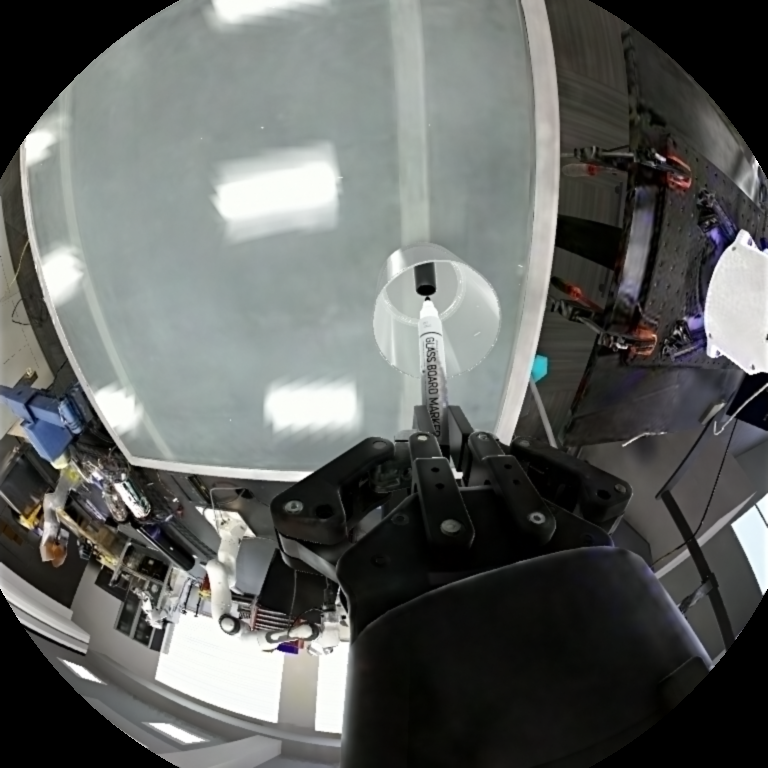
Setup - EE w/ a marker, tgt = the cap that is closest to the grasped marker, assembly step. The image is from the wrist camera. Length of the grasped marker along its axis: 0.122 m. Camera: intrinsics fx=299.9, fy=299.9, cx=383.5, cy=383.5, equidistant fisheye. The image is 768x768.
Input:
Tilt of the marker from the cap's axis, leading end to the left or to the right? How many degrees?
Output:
0 degrees
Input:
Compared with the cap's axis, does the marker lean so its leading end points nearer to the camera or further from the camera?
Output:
Further
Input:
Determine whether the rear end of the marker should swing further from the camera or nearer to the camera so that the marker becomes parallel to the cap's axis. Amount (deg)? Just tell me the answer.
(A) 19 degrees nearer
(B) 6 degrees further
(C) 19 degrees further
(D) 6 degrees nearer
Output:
B
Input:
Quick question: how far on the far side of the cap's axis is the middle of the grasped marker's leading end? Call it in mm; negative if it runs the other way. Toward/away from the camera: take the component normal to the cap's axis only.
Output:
-2
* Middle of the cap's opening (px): (426, 290)
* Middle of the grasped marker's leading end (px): (427, 296)
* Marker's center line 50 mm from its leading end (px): (432, 355)
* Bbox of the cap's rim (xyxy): [417, 284, 435, 295]
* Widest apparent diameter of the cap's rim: 18 px
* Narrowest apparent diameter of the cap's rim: 11 px
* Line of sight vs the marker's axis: 48 degrees
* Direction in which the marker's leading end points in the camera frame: [0.02, -0.90, 0.43]
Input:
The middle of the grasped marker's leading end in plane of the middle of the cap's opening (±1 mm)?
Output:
No
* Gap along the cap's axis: 7 mm
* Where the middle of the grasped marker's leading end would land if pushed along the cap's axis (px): (426, 288)
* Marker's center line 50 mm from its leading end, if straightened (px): (431, 359)
